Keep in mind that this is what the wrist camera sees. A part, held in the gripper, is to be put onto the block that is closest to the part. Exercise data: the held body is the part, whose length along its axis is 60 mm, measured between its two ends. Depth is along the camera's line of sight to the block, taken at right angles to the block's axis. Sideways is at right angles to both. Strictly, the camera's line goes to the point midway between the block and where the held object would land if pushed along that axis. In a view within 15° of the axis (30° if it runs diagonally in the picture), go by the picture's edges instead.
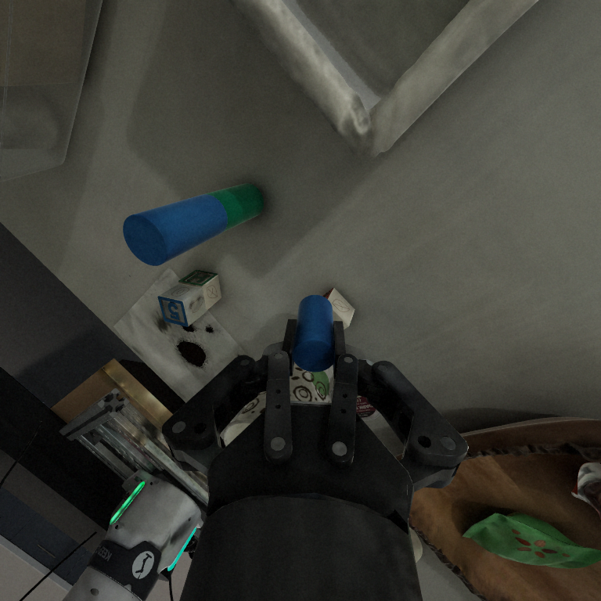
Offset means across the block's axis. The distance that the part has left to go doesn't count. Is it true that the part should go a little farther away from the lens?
Yes
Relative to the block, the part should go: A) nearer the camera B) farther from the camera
B
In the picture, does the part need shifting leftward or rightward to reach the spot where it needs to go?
It needs shifting rightward.
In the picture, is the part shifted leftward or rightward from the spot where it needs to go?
It's shifted leftward.
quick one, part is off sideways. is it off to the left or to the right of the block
to the left
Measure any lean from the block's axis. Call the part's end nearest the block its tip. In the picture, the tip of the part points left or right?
left
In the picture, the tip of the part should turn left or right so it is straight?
right
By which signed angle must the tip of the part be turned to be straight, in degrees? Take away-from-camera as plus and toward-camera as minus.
-6°
